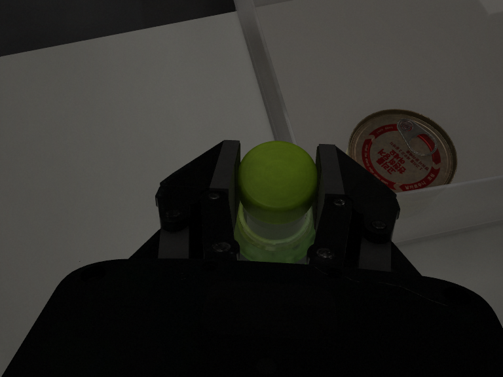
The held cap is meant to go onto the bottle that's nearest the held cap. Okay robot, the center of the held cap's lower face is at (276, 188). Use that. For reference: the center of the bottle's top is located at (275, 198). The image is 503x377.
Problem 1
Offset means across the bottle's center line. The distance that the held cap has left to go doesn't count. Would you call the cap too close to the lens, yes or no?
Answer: No
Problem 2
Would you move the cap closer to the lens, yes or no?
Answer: Yes
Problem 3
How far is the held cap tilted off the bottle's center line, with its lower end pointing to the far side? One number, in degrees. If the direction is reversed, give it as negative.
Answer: 1
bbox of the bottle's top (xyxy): [242, 169, 309, 230]
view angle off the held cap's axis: 26 deg
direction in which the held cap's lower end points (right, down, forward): [0.03, 0.43, 0.90]
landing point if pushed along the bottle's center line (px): (276, 190)
